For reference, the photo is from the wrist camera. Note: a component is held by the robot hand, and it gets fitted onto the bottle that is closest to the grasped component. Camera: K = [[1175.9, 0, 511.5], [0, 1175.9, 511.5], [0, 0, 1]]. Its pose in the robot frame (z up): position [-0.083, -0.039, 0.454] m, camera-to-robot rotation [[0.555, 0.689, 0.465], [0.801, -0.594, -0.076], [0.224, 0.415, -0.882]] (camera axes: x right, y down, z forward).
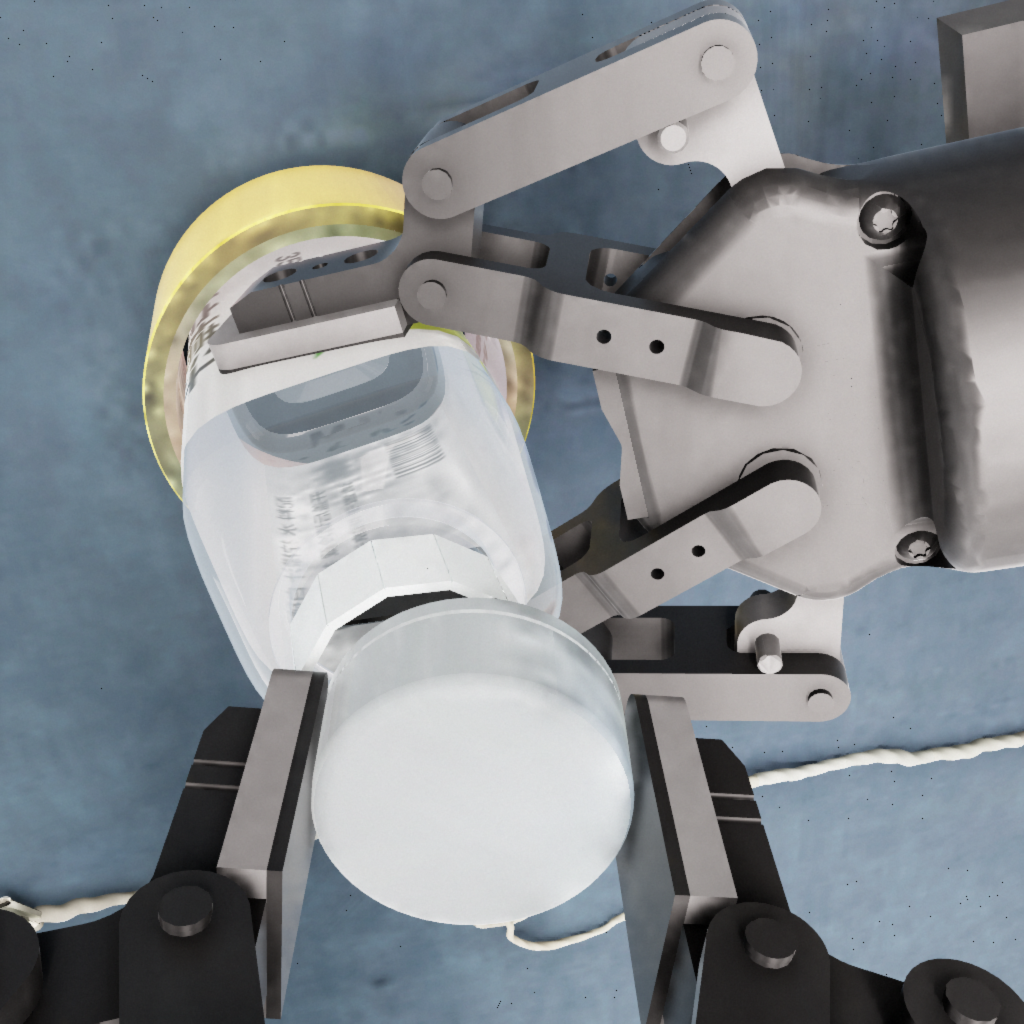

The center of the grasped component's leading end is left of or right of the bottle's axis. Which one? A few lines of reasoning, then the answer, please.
Leading end at [473, 721], bottle at [422, 691]
Gap along the axis ≈ 5.9 mm
Pushed straight on, it lands at [465, 697]
Its miss has a component of 38.9 px right
Scale that way ≈ 7.19 px/mm
Offset = 38.9 / 7.19 = 5.4 mm
Answer: Right
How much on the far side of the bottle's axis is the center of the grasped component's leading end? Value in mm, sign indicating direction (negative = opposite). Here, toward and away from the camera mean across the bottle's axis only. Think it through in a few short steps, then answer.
Leading end at [473, 721], bottle at [422, 691]
Gap along the axis ≈ 5.9 mm
Pushed straight on, it lands at [465, 697]
Its miss has a component of 19.1 px away from the camera
Scale that way ≈ 5.91 px/mm
Offset = 19.1 / 5.91 = 3.2 mm
Answer: +3.2
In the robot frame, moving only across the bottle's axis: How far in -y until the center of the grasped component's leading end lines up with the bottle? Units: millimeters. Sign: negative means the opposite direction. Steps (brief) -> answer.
Move right ≈ -5.4 mm, along [0.37, 0.93, 0.00]
Move away from the camera ≈ -3.2 mm, along [0.93, -0.37, 0.00]
y: -5.4 × 0.93 + -3.2 × -0.37 = -3.8 mm
Answer: +3.8
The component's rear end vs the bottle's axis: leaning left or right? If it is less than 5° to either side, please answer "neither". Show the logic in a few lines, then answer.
Leading end at [473, 721]
10 mm back along its center line: [473, 771]
If it were straight, that would be at [488, 766]
The difference has a component of 16.0 px left
At about 7.8 px/mm, that's 16.0 / 7.8 = 2.1 mm
Its rear end leans asin(2.1 / 10) = 12° that way, so its leading end points right
Answer: Left
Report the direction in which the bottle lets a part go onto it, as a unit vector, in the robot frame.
[0.00, 0.00, -1.00]
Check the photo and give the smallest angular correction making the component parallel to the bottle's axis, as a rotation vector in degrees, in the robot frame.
[-11, 4, 0]
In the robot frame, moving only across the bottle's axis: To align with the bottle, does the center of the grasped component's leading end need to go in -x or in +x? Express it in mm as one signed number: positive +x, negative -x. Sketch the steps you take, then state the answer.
Move right ≈ -5.4 mm, along [0.37, 0.93, 0.00]
Move away from the camera ≈ -3.2 mm, along [0.93, -0.37, 0.00]
x: -5.4 × 0.37 + -3.2 × 0.93 = -5.0 mm
Answer: -5.0
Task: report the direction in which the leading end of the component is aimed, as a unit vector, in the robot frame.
[0.06, 0.20, -0.98]
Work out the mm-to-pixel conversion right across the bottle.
7.2
